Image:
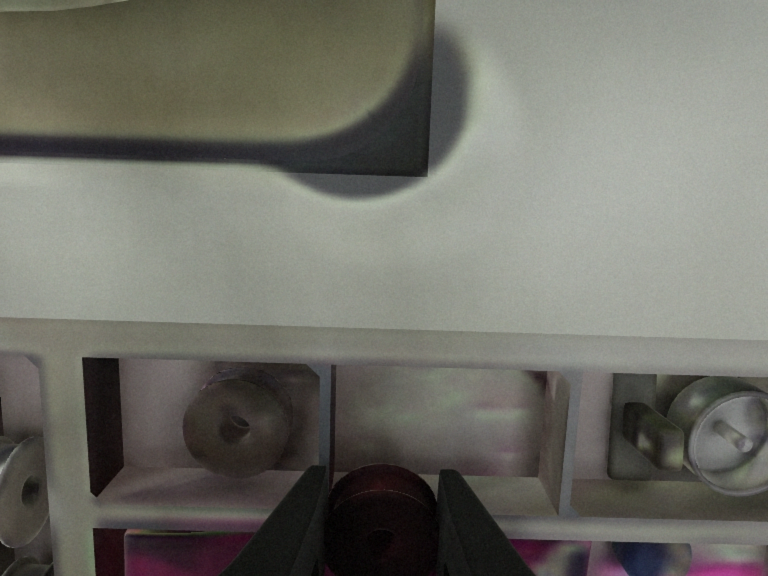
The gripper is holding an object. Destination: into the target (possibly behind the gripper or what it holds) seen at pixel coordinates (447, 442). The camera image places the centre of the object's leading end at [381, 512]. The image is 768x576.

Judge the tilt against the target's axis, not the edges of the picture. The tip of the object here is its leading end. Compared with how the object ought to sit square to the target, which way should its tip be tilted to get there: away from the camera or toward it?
Away from the camera

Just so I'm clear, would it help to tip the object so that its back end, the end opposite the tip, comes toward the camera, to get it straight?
Yes

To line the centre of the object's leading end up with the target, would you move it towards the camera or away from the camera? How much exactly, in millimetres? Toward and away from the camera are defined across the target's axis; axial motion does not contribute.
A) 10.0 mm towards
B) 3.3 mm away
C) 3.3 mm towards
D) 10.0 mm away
A
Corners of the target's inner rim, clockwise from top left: [330, 364], [572, 371], [558, 516], [327, 510]
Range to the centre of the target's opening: 11.7 cm

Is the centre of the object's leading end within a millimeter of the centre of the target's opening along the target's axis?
No
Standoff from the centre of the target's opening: 4.4 mm
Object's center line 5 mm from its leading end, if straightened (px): [381, 528]
